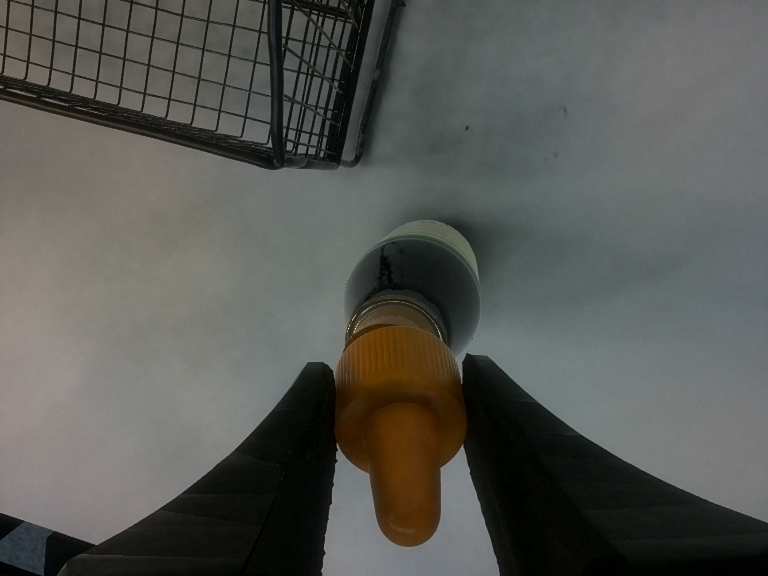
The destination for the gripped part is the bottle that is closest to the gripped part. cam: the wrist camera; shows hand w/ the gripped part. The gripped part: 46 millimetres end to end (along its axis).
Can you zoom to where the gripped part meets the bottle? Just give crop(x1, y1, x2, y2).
crop(240, 226, 590, 576)
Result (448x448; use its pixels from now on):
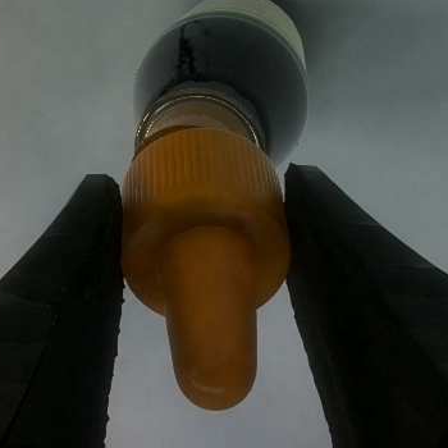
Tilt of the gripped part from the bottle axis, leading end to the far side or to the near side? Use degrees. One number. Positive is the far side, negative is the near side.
-9.3
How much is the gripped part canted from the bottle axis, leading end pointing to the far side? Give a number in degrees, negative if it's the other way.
-9.3
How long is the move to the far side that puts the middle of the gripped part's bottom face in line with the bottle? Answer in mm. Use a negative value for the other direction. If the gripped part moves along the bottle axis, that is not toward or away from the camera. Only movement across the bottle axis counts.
1.8
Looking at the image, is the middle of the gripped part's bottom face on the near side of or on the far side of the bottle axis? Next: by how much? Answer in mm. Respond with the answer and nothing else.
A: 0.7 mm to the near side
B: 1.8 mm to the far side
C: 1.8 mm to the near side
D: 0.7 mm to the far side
C
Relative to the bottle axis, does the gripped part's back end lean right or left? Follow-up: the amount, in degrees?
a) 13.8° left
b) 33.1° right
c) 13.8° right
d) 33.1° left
c
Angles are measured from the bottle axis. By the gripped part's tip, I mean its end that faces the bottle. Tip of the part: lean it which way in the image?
Right
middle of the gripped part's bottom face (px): (200, 194)
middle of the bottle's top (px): (187, 182)
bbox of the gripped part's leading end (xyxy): [121, 126, 279, 256]
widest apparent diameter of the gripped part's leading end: 158 px
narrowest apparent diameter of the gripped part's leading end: 130 px
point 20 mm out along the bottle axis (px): (170, 222)
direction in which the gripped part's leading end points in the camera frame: [-0.03, -0.43, 0.90]
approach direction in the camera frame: [0.15, -0.21, 0.96]
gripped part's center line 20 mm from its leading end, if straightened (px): (185, 240)
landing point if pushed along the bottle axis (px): (205, 180)
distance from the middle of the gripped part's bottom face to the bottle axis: 4.0 mm
